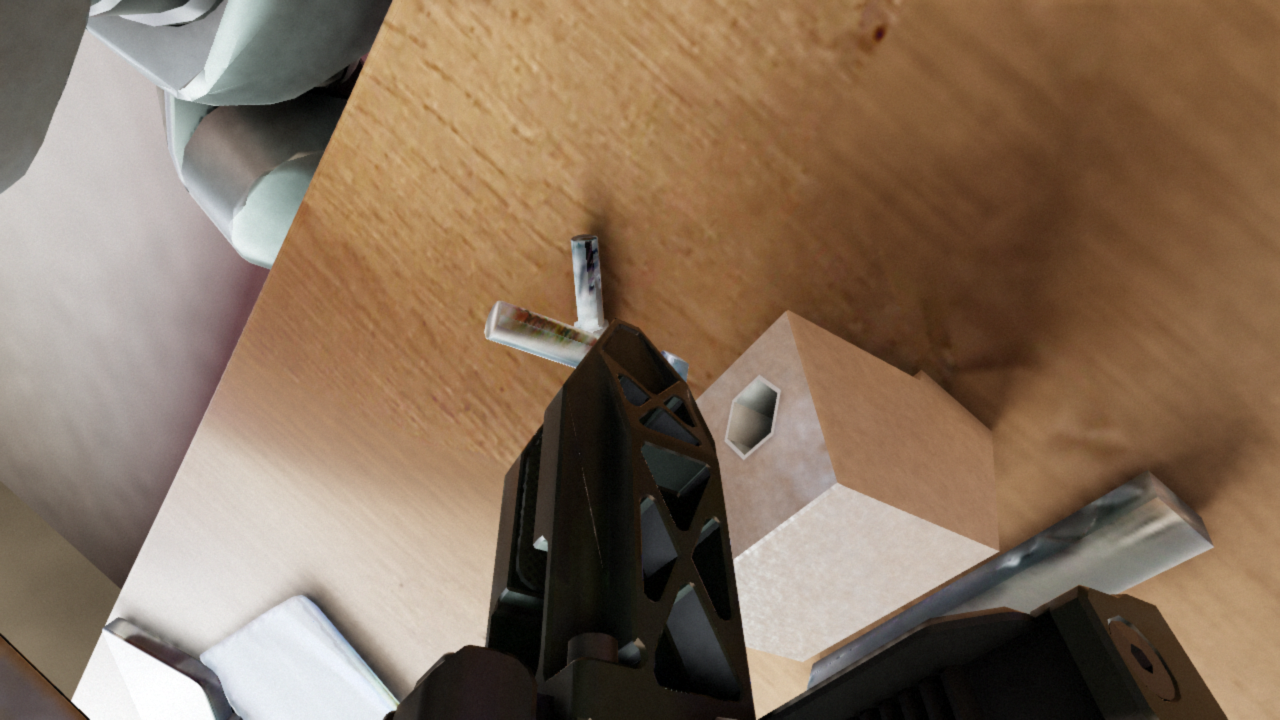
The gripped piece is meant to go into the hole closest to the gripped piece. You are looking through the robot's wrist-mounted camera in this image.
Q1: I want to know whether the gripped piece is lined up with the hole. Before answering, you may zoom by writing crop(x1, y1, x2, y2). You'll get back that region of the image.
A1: crop(440, 150, 830, 540)
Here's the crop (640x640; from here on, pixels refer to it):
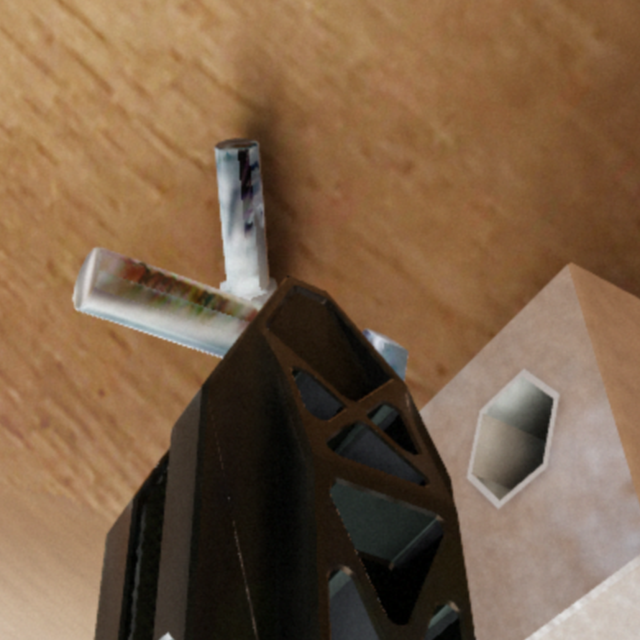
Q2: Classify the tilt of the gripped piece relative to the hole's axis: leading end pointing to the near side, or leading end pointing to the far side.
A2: far side
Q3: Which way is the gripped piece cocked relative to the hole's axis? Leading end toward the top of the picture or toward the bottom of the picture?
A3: up
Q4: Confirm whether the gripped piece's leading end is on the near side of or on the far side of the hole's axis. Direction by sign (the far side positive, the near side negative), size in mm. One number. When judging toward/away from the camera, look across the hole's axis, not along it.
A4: +2
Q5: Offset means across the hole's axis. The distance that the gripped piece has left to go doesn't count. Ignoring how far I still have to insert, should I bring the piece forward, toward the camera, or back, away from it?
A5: I should bring it forward.
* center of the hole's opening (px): (511, 437)
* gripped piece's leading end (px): (383, 380)
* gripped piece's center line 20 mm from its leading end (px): (248, 333)
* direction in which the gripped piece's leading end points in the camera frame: [0.83, 0.29, 0.48]
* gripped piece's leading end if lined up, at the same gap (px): (389, 383)
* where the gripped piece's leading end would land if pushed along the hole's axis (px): (504, 433)
